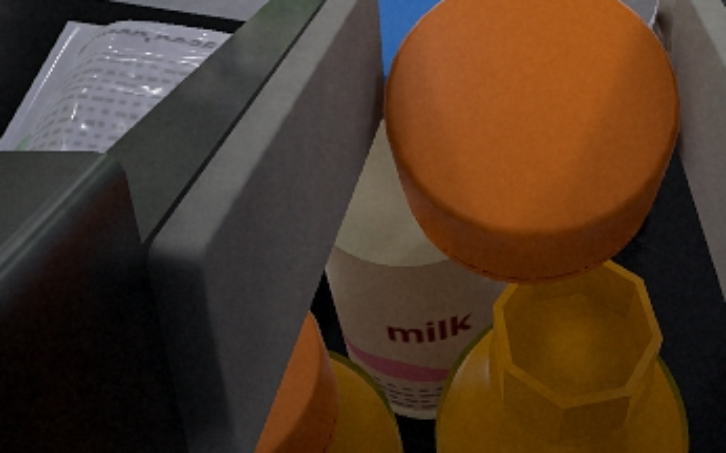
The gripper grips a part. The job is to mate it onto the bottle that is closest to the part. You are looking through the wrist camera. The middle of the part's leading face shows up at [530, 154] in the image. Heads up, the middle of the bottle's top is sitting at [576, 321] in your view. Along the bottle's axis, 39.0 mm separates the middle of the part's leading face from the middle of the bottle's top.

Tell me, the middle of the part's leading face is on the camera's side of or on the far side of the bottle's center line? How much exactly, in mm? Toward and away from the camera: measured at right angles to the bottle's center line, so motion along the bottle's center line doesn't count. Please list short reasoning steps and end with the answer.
Bottom at [530, 154], bottle at [576, 321]
Gap along the axis ≈ 39.0 mm
Pushed straight on, it lands at [522, 308]
Its miss has a component of 6.7 px away from the camera
Scale that way ≈ 5.94 px/mm
Offset = 6.7 / 5.94 = 1.1 mm
Answer: far side, 1.1 mm

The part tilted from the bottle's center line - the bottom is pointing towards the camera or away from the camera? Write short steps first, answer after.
If it were straight, the part would be seen about 39° from end-on
It's seen about 23° from end-on
Its top leans 39 - 23 = 16° towards the camera, so its bottom points away from the camera
Answer: away
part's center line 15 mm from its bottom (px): [532, 100]
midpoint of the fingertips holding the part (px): [526, 42]
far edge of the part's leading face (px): [544, 44]
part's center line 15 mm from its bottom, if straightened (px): [534, 70]
